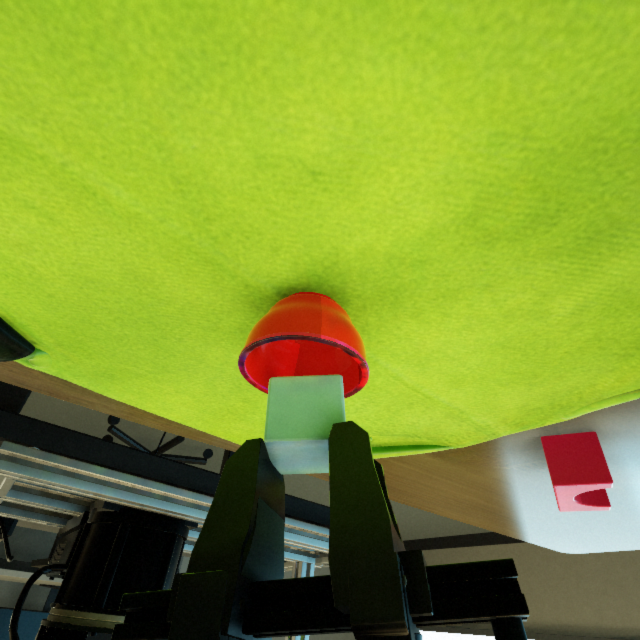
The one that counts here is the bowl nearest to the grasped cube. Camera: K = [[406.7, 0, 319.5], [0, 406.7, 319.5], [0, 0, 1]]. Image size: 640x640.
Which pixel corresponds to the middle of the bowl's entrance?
(303, 373)
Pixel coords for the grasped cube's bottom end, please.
(307, 394)
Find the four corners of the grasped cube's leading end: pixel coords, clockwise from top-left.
(268, 376), (342, 373), (342, 410), (277, 413)
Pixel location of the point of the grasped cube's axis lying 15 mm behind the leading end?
(307, 433)
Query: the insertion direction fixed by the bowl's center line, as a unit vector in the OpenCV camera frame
[0.08, -0.79, 0.61]
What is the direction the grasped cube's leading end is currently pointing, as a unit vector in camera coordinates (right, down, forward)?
[-0.02, -0.72, 0.69]
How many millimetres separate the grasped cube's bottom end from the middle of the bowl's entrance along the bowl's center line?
8 mm
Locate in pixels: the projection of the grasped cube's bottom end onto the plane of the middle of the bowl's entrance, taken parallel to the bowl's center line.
(310, 374)
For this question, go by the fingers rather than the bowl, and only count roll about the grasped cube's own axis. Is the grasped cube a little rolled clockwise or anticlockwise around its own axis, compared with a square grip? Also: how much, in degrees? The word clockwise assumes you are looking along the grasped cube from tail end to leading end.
14° clockwise
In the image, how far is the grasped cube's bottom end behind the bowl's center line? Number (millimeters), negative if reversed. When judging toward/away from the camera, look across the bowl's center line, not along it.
0
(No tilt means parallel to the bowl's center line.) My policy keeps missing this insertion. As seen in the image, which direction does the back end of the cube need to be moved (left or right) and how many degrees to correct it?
Left, 5 degrees
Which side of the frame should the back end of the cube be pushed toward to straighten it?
Left
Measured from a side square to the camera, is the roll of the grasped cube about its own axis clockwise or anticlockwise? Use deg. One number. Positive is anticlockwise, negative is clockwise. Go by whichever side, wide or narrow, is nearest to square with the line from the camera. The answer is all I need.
4
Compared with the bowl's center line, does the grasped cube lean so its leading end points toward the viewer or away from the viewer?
away
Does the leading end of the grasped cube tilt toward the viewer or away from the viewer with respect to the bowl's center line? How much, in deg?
7° away
